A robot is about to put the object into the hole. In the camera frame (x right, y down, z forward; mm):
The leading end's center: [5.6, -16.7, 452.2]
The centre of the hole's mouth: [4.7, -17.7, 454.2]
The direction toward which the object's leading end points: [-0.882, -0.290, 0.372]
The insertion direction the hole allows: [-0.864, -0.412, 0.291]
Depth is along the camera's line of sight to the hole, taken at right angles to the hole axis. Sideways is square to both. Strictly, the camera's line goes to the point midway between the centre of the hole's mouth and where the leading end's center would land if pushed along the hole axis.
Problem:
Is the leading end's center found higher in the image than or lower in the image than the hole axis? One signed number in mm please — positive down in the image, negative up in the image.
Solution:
+0.5
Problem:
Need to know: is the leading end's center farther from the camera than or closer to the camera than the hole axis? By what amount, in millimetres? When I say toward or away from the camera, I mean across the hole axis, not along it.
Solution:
1.6 mm closer
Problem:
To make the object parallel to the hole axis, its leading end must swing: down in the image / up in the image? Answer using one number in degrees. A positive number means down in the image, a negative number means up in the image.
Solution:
-7
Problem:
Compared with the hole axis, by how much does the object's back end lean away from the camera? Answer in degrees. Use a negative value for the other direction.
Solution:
-5
